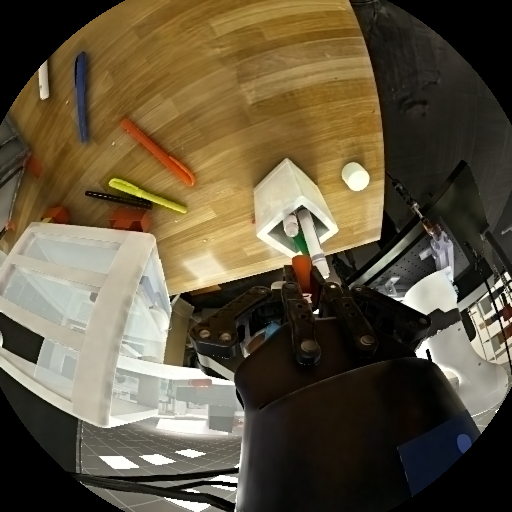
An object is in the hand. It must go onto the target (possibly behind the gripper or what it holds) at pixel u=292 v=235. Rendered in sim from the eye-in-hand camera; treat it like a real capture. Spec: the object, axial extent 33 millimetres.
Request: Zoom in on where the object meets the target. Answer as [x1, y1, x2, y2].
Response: [260, 210, 360, 310]
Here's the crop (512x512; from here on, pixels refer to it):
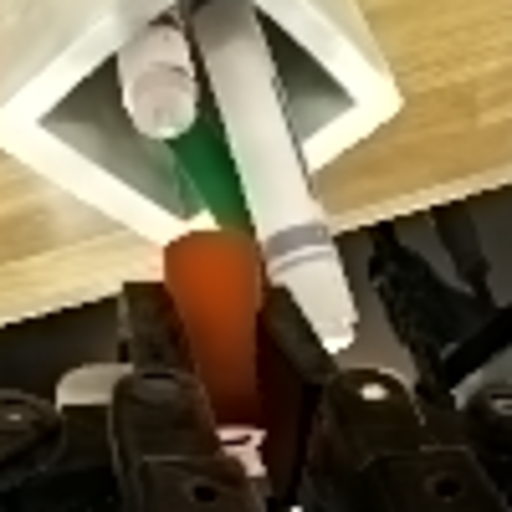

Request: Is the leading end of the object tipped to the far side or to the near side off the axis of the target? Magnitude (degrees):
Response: 12° to the near side

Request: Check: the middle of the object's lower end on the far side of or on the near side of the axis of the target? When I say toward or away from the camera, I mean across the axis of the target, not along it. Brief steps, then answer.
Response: Leading end at (209, 249), target at (167, 131)
Gap along the axis ≈ 26.7 mm
Pushed straight on, it lands at (183, 137)
Its miss has a component of 9.6 px to the far side
Scale that way ≈ 3.86 px/mm
Offset = 9.6 / 3.86 = 2.5 mm
=> far side

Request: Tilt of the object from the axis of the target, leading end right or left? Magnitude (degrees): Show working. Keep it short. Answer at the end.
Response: Leading end at (209, 249)
30 mm back along its center line: (223, 422)
If it were straight, that would be at (242, 403)
The difference has a component of 22.9 px left
At about 6.55 px/mm, that's 22.9 / 6.55 = 3.5 mm
Its back end leans asin(3.5 / 30) = 7° that way, so its leading end points right
=> 7° right
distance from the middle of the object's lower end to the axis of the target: 3.5 mm
